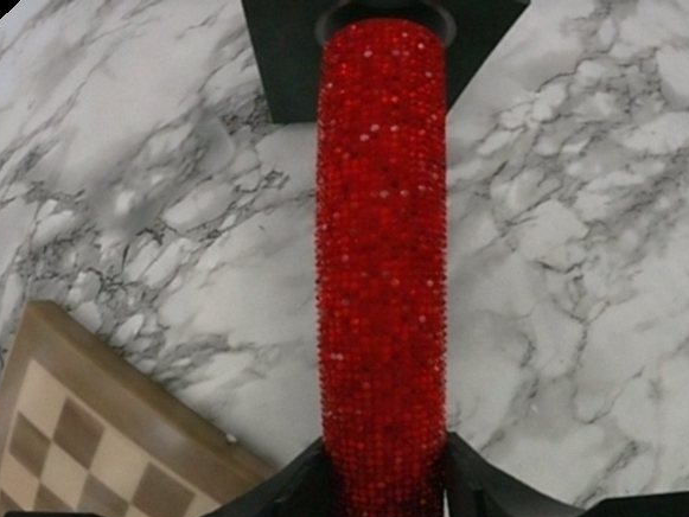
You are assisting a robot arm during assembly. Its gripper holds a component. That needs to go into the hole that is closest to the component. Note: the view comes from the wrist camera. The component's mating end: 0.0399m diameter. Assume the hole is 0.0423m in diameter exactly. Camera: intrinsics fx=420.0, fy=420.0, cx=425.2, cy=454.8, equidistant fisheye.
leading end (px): (383, 47)
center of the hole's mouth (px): (385, 32)
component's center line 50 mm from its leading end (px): (381, 173)
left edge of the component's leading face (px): (325, 49)
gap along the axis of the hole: 9.0 mm
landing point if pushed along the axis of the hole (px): (384, 29)
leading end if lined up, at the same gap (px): (384, 50)
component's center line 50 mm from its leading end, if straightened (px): (380, 172)
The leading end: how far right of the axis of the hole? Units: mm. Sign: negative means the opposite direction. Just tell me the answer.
-0.3
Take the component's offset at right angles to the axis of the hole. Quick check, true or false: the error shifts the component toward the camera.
True
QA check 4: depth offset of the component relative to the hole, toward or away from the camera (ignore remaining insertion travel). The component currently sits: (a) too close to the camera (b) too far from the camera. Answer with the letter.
a
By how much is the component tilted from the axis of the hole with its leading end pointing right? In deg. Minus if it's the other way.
0
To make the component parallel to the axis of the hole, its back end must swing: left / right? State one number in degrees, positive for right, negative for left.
0
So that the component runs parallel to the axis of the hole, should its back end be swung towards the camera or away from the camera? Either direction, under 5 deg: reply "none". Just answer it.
none
